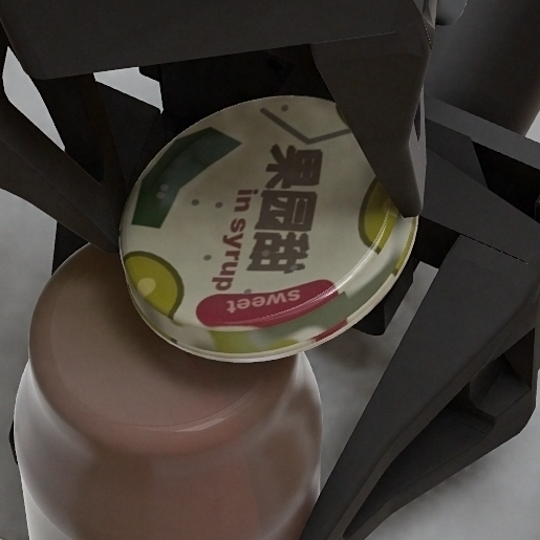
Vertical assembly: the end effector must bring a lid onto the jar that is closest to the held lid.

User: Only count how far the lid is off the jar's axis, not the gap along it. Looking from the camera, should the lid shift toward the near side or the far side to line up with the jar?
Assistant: Near side

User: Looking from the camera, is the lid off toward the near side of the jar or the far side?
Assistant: Far side

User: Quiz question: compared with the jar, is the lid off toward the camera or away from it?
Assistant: Away from it

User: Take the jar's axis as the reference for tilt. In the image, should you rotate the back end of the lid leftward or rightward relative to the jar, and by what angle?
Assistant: Rightward, 16°

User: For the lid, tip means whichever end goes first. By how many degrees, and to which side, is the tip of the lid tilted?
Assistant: 16° to the right

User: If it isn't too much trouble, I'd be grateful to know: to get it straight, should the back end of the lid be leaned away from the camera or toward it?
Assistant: Toward

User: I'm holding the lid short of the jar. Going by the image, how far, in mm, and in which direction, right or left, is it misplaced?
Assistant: 21.6 mm, right

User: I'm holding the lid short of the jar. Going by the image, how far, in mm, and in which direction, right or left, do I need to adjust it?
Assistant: 21.6 mm, left

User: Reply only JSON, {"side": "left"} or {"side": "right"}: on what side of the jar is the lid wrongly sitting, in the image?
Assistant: {"side": "right"}
